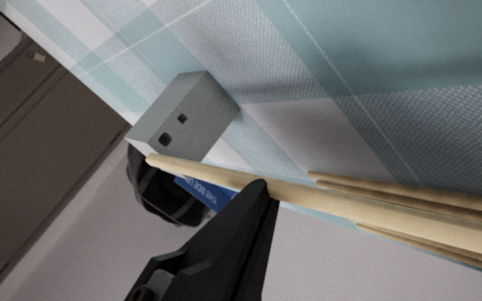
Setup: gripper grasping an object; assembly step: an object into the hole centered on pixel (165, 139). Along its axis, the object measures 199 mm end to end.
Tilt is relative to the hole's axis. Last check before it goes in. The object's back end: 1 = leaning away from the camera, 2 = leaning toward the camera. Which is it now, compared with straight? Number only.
2
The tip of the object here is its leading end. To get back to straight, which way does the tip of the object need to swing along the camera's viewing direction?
Toward the camera
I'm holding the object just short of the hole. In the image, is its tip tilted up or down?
Down
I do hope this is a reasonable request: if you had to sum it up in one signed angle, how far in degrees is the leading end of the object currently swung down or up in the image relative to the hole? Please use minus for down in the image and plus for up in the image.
-2°
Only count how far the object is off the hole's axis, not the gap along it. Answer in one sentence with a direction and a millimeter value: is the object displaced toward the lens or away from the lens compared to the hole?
It is displaced 9 mm toward the lens.
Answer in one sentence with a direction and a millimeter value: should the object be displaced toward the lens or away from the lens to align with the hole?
It should be displaced 9 mm away from the lens.
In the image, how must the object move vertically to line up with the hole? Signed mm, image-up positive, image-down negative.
+12 mm
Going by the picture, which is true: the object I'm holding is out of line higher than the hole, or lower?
lower
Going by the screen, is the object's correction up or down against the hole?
The correction is up on the screen.
